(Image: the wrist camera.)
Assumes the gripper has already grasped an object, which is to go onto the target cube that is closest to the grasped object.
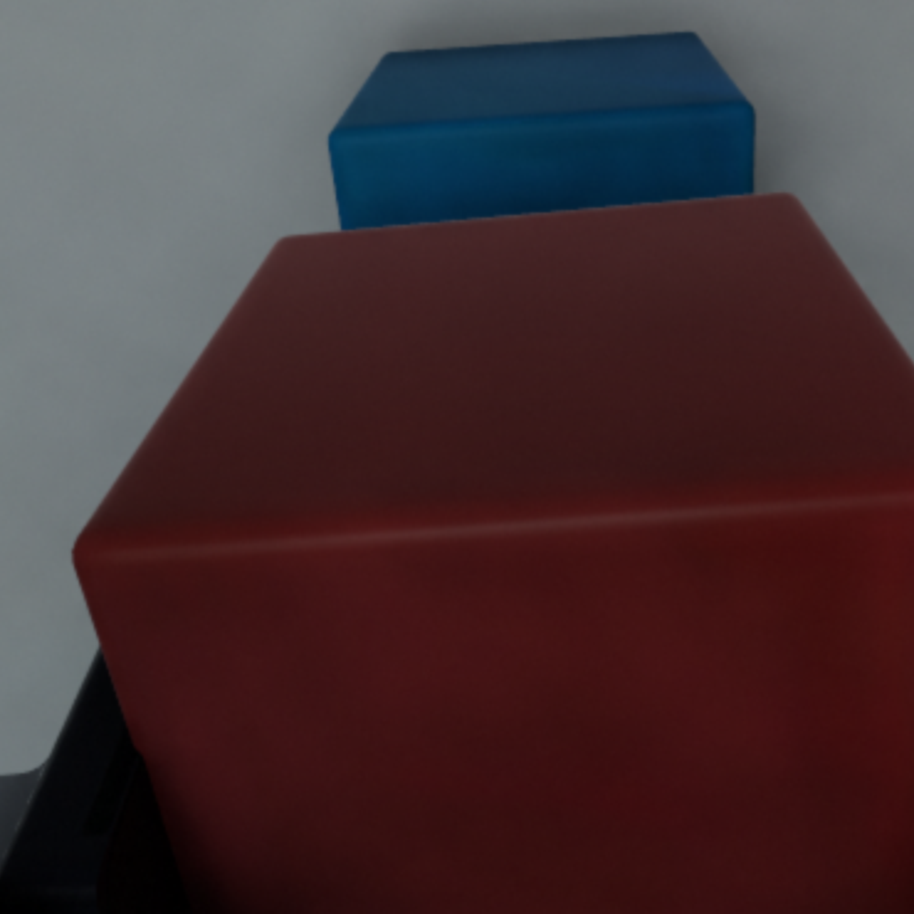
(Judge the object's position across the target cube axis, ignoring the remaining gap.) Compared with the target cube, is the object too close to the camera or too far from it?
Too far
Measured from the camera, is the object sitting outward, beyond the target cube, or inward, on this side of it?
Outward
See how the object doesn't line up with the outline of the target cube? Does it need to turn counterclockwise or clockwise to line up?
clockwise
